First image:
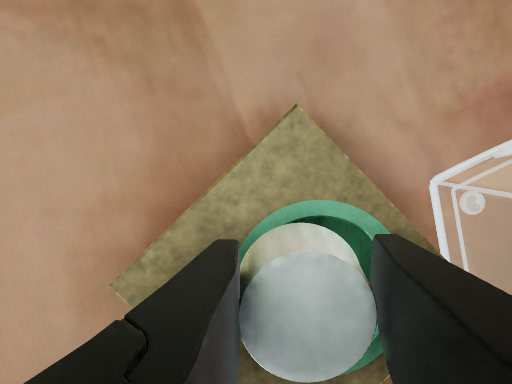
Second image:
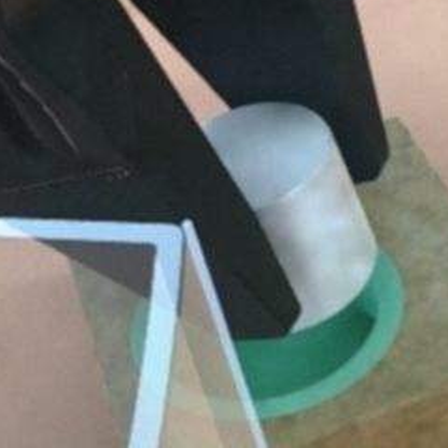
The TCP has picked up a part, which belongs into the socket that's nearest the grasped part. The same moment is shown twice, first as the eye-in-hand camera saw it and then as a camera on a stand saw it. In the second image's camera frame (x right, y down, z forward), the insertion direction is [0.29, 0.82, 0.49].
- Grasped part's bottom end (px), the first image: (299, 283)
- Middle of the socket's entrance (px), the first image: (319, 289)
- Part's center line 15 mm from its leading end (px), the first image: (306, 311)
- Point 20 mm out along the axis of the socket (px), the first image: (332, 318)
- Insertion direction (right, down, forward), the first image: [0.01, -0.07, 1.00]
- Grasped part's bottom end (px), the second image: (286, 270)
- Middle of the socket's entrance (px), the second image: (264, 312)
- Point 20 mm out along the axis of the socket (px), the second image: (225, 190)
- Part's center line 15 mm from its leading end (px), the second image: (248, 177)
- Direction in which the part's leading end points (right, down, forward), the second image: [0.36, 0.82, 0.44]
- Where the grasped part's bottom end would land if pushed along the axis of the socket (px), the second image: (293, 293)
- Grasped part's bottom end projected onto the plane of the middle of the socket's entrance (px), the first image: (298, 278)
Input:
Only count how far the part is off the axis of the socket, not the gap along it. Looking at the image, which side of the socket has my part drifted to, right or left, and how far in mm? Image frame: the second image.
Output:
Right, 4.2 mm
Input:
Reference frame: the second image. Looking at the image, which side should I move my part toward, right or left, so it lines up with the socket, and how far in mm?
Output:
Left, 4.2 mm
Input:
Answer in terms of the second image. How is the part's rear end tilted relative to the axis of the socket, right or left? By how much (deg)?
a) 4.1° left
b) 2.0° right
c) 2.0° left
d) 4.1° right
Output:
a
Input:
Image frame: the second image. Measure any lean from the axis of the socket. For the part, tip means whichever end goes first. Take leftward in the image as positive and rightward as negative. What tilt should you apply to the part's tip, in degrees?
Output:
4.1°
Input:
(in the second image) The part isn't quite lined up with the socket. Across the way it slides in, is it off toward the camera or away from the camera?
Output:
away
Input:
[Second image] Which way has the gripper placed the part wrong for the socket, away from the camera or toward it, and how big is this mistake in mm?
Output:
Away from the camera, 1.9 mm.
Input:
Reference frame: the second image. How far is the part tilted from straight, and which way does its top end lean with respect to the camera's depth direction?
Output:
2.9 degrees, top end away from the camera
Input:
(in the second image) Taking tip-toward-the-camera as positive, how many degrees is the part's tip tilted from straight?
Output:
2.9 degrees
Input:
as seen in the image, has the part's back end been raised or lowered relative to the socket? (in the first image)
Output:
it's been lowered.
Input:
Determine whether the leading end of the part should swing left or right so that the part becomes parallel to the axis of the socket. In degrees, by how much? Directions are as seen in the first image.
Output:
Right, 0.3°
